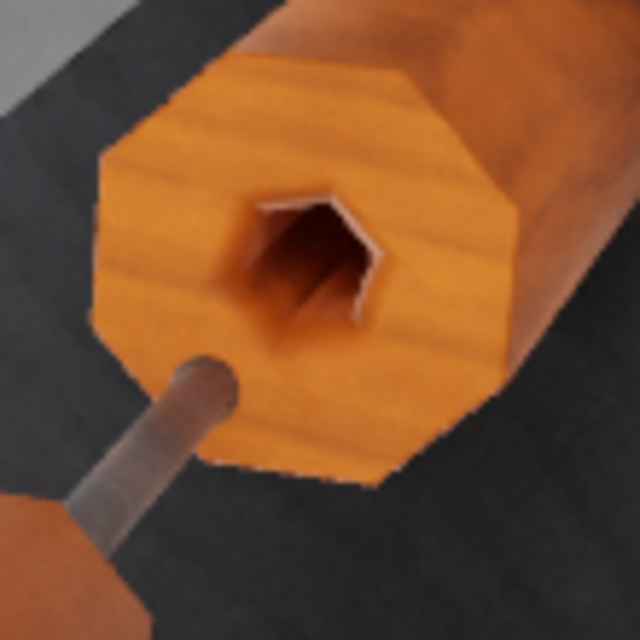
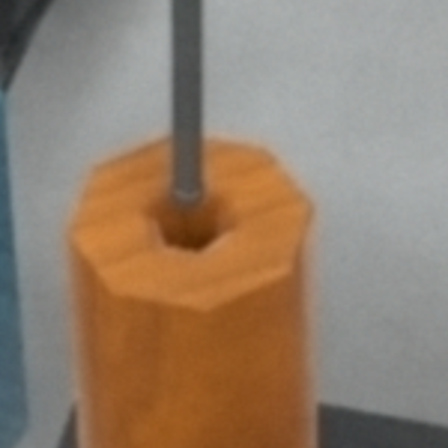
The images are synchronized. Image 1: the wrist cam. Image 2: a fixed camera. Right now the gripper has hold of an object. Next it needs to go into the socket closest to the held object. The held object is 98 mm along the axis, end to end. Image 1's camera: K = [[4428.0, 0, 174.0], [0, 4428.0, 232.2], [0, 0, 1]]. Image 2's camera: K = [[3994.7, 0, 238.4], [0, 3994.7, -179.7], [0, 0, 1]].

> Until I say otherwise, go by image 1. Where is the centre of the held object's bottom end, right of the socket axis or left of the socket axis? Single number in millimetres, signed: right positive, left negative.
-3
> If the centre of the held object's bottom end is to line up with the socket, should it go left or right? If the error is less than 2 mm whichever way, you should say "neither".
right
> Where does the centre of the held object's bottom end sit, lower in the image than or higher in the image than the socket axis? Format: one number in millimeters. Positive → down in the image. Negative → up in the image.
4
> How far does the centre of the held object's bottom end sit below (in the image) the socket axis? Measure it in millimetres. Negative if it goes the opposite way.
4
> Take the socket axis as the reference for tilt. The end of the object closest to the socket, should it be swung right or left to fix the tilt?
It should be swung right.
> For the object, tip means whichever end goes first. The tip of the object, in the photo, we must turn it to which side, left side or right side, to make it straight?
right
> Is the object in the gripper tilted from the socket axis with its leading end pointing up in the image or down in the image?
down
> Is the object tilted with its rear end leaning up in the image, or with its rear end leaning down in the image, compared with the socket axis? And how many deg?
3° up
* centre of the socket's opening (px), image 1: x=300, y=270
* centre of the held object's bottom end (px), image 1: x=211, y=382
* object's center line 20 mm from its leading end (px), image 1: x=127, y=481
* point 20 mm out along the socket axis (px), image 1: x=198, y=378
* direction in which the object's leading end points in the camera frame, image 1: [0.20, -0.19, 0.96]
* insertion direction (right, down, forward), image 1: [0.27, -0.25, 0.93]
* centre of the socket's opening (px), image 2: x=190, y=217
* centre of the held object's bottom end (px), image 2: x=187, y=205
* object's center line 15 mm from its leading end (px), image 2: x=187, y=79
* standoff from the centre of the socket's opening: 7 mm
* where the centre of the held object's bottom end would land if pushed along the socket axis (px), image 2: x=189, y=256
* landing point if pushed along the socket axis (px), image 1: x=246, y=345
